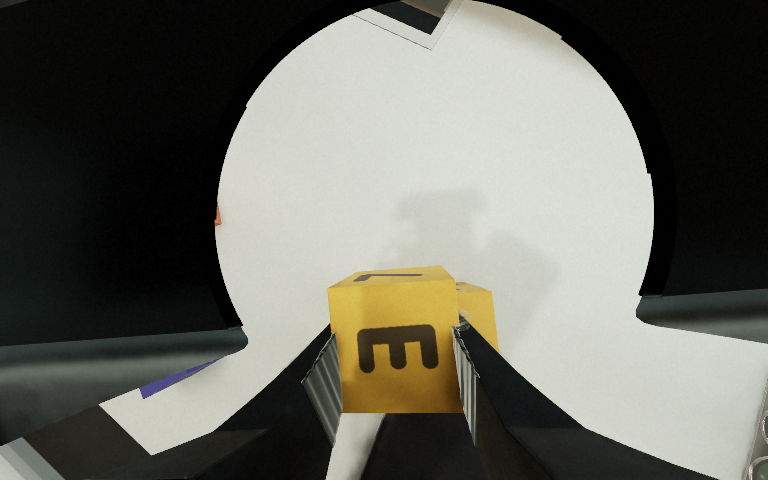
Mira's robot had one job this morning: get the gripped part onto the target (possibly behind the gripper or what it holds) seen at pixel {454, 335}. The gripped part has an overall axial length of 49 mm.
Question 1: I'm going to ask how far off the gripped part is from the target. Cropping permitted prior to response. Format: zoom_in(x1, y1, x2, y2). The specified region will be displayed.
zoom_in(300, 70, 610, 380)
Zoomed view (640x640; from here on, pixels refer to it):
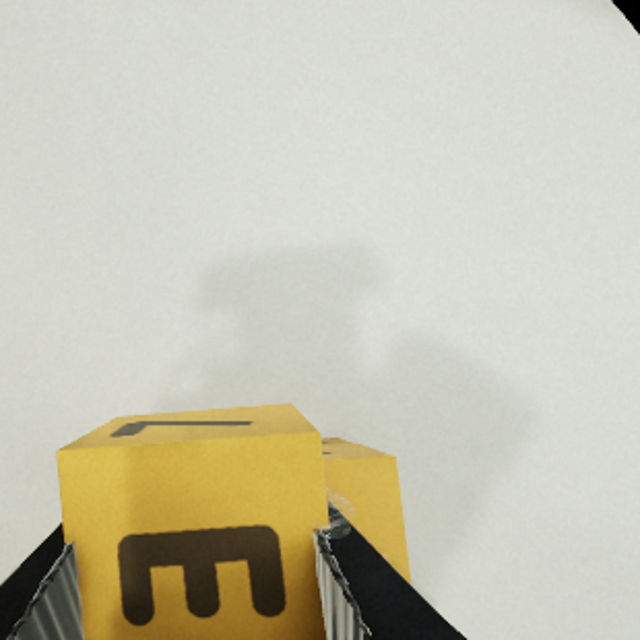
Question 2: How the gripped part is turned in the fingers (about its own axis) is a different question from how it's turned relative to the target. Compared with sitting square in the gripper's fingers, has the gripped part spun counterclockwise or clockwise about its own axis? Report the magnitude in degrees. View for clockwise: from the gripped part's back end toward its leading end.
clockwise, 1 deg
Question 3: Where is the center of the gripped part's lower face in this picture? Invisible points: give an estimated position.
(210,497)
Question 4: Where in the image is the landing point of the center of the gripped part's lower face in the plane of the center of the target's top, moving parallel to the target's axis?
(212,491)
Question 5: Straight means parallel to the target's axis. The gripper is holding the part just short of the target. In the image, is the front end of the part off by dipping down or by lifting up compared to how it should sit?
up
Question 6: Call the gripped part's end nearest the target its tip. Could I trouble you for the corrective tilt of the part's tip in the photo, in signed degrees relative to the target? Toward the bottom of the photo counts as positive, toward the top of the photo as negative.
+6°
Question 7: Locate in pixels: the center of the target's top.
(317,548)
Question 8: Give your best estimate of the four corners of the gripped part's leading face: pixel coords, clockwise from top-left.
(116,416), (292,402), (309,582), (132,588)
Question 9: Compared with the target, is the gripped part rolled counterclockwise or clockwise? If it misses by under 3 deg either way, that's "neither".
neither
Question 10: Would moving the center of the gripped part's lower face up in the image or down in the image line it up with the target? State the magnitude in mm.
down, 15.3 mm
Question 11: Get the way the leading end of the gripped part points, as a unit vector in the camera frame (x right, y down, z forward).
[0.13, 0.00, 0.99]
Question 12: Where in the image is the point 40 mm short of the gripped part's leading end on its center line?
(199,555)
